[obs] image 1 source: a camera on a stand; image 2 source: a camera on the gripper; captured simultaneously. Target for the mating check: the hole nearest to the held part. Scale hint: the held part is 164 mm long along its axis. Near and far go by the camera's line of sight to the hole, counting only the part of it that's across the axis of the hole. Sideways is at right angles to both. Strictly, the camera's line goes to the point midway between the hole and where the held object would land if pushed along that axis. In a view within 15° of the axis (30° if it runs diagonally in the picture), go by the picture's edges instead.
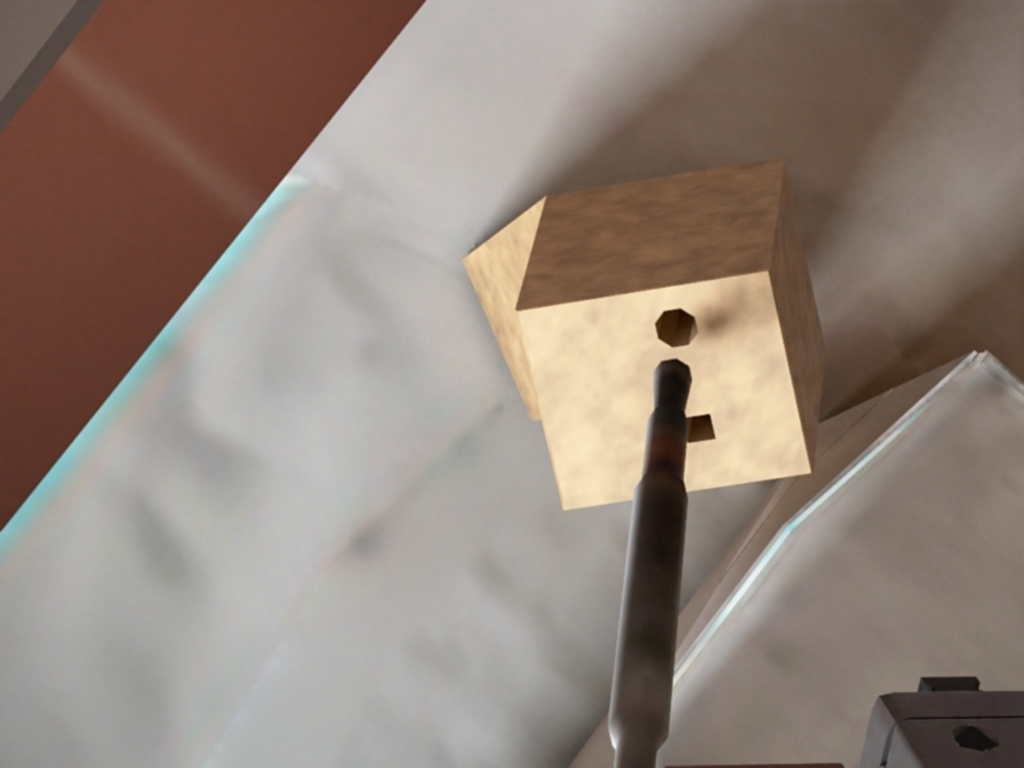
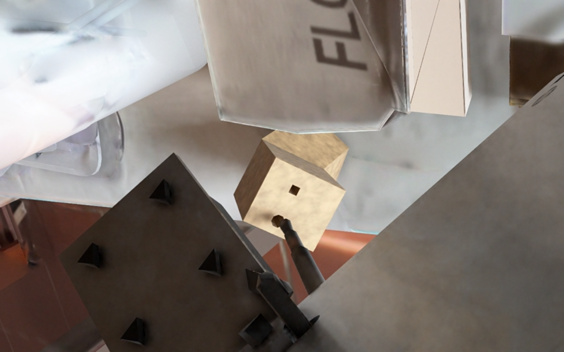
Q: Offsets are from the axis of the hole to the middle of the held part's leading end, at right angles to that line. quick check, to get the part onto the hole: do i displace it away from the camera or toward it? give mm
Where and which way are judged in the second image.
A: away from the camera, 1.5 mm
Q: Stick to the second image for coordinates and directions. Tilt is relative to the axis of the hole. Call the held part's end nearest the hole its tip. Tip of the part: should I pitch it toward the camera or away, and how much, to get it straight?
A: Toward, 2°
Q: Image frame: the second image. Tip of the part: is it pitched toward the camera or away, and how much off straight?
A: Away, 2°
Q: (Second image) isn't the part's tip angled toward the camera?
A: no
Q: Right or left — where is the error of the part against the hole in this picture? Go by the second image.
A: Right
